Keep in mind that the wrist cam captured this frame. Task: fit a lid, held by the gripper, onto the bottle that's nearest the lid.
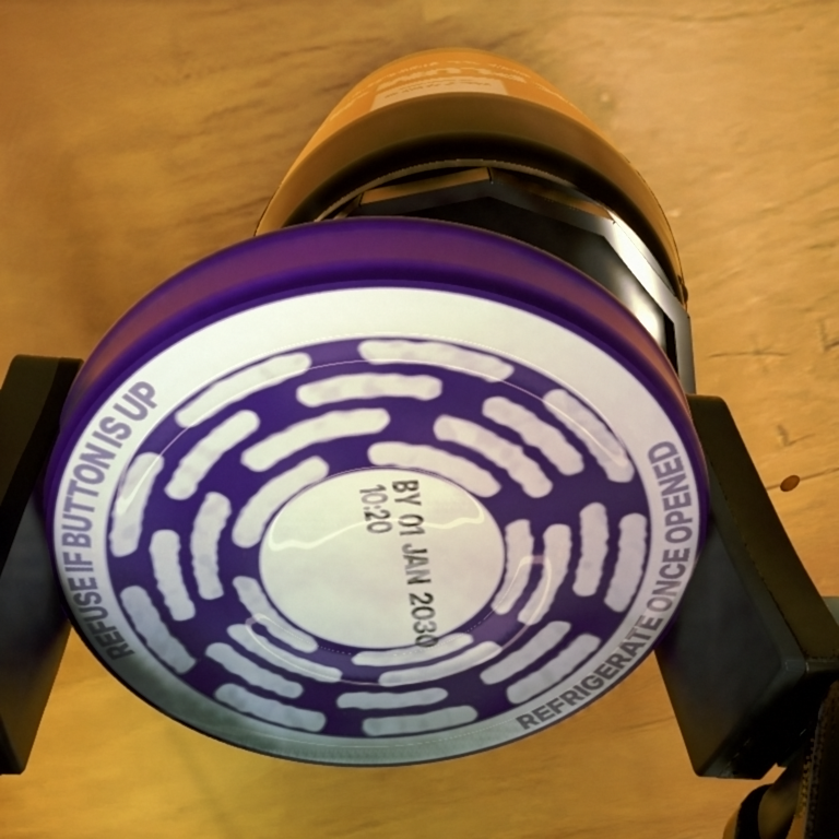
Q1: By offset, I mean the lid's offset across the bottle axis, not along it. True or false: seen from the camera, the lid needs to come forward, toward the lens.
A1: True

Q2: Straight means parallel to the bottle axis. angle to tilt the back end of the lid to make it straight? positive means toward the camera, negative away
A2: +9°

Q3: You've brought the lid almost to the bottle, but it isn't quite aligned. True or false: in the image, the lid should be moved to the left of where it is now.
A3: False

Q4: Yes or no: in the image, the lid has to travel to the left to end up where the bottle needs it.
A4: No

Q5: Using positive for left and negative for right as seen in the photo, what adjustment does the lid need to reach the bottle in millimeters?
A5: -10 mm

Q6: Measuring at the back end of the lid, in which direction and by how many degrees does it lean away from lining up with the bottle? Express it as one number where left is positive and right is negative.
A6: -4°

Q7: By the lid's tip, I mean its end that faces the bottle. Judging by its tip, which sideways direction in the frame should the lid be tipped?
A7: Right

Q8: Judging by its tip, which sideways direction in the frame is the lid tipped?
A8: Left
